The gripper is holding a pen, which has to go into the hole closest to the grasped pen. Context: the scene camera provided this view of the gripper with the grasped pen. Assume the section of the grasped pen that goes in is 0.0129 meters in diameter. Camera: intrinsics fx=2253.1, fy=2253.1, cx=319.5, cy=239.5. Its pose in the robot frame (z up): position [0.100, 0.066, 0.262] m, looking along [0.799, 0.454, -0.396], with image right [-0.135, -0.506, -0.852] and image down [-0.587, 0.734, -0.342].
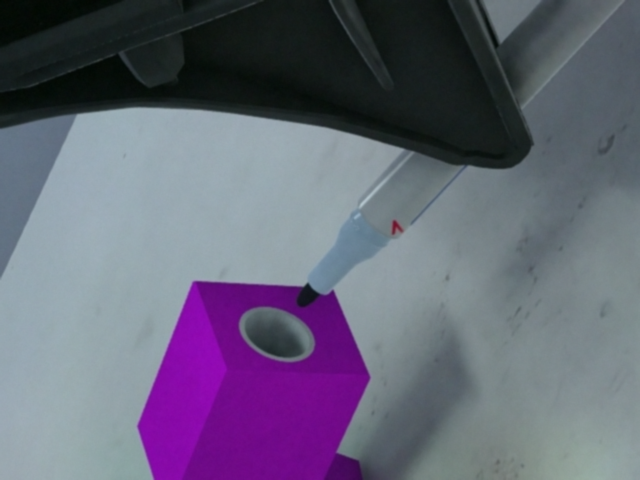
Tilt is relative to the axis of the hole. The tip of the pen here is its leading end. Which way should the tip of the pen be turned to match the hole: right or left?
Right
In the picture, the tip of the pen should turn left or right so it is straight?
right
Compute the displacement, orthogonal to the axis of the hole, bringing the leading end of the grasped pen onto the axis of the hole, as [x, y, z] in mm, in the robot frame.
[-0.6, 0.5, 2.3]
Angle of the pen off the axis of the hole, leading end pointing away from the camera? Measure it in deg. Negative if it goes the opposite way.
-6.3
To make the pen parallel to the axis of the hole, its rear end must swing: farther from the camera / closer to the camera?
Closer
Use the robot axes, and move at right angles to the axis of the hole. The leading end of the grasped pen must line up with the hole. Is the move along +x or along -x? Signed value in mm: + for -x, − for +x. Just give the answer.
0.6
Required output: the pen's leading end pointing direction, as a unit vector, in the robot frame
[0.07, 0.99, 0.10]
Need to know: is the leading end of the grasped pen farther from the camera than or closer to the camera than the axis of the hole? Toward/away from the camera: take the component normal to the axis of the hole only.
Farther
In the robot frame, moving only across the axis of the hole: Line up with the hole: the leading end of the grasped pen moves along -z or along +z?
+z
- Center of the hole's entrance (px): (277, 334)
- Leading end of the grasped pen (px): (298, 305)
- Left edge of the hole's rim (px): (245, 320)
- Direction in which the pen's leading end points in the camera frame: [-0.60, 0.65, 0.47]
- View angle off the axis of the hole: 51.8 degrees
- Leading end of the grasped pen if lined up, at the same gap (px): (289, 305)
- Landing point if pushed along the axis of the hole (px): (286, 334)
